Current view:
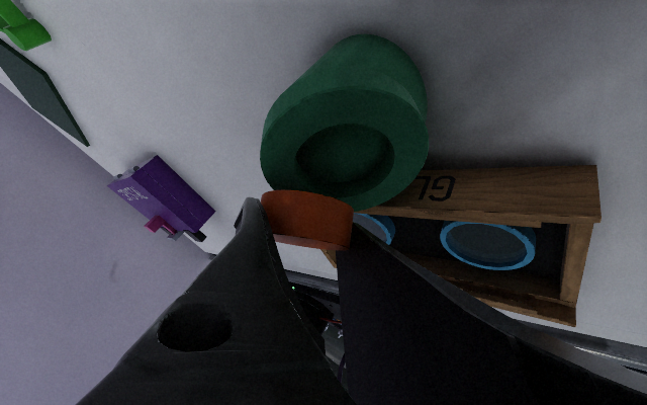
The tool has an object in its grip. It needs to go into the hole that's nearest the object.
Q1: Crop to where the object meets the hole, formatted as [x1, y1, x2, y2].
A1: [170, 30, 470, 330]
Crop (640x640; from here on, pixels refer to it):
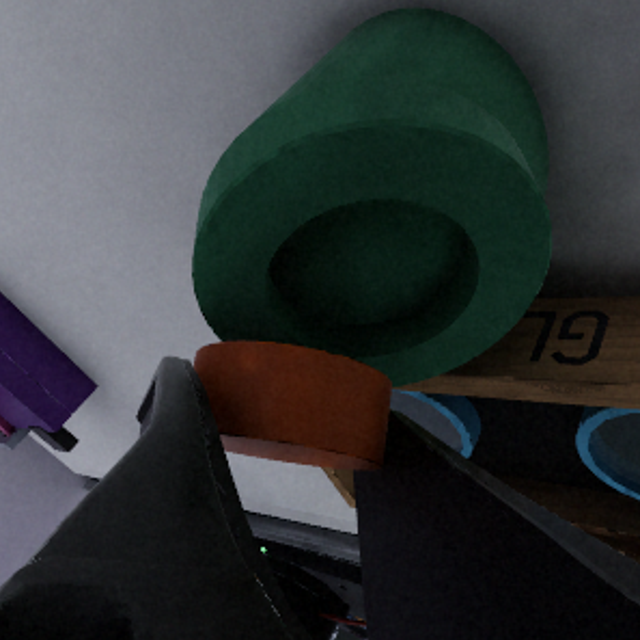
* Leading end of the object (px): (294, 372)
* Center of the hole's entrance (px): (371, 289)
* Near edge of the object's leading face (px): (273, 341)
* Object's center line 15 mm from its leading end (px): (281, 453)
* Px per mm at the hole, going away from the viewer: 4.1
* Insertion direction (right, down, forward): [-0.06, -0.79, 0.62]
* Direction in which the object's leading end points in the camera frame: [0.15, -0.96, 0.25]
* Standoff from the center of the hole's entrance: 0.009 m
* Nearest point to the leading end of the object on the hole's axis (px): (377, 325)
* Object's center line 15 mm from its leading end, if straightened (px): (296, 443)

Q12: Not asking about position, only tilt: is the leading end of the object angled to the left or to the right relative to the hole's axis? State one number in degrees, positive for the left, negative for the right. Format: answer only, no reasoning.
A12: -12.8

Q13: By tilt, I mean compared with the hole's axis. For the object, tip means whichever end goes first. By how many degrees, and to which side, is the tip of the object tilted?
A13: 12.8° to the right

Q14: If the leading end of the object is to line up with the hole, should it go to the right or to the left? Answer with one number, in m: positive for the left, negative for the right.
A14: -0.015

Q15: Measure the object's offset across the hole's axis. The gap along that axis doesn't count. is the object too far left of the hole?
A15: yes

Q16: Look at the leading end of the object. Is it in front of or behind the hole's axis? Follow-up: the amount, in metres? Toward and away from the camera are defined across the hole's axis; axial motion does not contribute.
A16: Behind, 0.011 m

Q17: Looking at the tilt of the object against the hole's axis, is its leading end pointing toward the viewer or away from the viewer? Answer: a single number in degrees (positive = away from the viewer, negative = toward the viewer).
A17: -23.2

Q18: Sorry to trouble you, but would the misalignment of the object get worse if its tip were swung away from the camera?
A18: No
